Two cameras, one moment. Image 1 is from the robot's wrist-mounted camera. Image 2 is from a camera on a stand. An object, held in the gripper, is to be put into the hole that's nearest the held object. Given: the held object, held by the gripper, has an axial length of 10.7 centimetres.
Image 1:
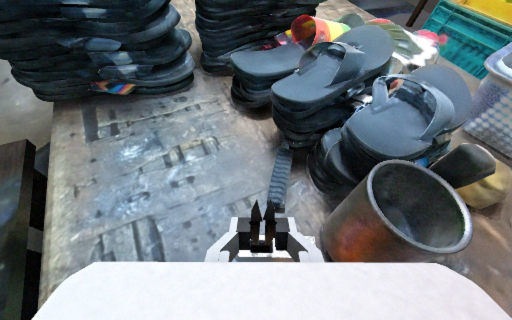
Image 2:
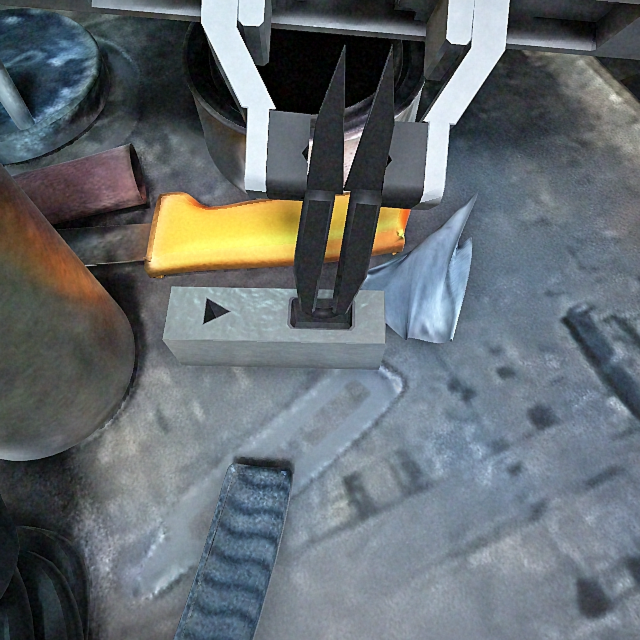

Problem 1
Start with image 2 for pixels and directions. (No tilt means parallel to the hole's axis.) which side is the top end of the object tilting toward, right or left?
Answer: right
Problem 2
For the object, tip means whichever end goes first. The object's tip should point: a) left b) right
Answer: b
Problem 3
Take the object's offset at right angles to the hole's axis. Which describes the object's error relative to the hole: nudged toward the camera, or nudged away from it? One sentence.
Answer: It's nudged toward the camera.
